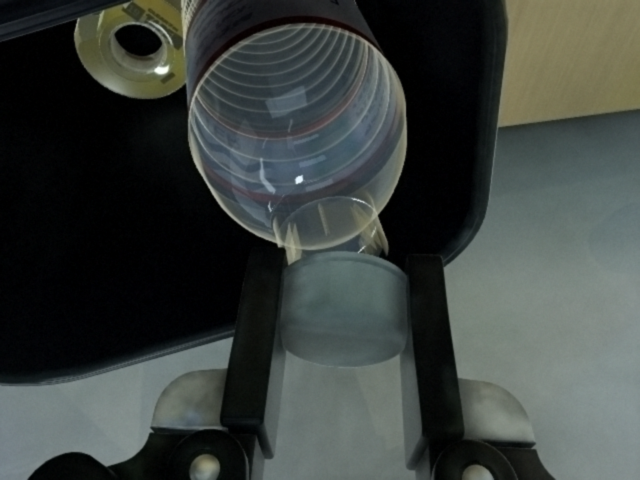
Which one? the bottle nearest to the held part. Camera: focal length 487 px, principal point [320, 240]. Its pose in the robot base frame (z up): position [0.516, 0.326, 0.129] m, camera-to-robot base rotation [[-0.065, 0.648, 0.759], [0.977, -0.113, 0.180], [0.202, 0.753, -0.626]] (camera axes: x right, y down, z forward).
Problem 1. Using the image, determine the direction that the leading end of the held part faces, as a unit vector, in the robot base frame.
[-0.05, 0.26, -0.97]

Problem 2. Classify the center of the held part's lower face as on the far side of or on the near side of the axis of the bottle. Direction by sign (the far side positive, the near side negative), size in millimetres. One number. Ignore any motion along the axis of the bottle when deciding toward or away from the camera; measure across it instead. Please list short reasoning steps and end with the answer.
Leading end at [343, 290], bottle at [336, 261]
Gap along the axis ≈ 9.4 mm
Pushed straight on, it lands at [334, 256]
Its miss has a component of 5.1 px to the near side
Scale that way ≈ 2.55 px/mm
Offset = 5.1 / 2.55 = 2.0 mm
So: -2.0

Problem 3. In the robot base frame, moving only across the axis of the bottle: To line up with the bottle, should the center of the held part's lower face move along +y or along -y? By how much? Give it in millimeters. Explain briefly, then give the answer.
Move right ≈ 0.2 mm, along [-0.25, 0.97, 0.00]
Move to the far side ≈ 2.0 mm, along [0.97, 0.25, 0.00]
y: 0.2 × 0.97 + 2.0 × 0.25 = 0.7 mm
So: 0.7 mm +y

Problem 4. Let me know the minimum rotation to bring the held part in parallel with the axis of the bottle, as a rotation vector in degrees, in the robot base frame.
[-15, -3, 0]

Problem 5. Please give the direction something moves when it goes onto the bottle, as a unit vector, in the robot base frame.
[0.00, 0.00, -1.00]

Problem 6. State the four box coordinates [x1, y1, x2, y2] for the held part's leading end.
[276, 250, 411, 322]

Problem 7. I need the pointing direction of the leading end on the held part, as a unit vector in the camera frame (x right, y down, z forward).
[0.06, -0.79, 0.61]

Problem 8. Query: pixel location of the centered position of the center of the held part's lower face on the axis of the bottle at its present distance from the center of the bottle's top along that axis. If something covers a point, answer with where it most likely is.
[346, 294]
